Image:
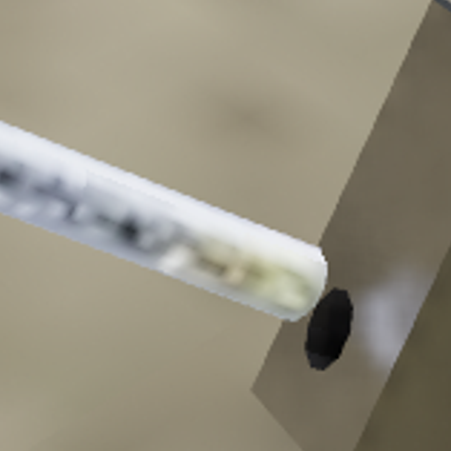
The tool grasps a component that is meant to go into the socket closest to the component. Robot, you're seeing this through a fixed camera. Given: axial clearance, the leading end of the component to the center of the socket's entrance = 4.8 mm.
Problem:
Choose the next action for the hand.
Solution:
Swing the component's tail end 3 degrees down in the image, pivoting on its leading end. Move the component 3 mm down in the image and 3 mm away from the camera. Then slide it straight in.
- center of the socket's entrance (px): (328, 329)
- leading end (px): (307, 286)
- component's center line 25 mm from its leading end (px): (36, 181)
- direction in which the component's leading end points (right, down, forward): [0.73, 0.33, 0.60]
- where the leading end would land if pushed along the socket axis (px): (357, 301)
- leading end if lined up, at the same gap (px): (278, 314)
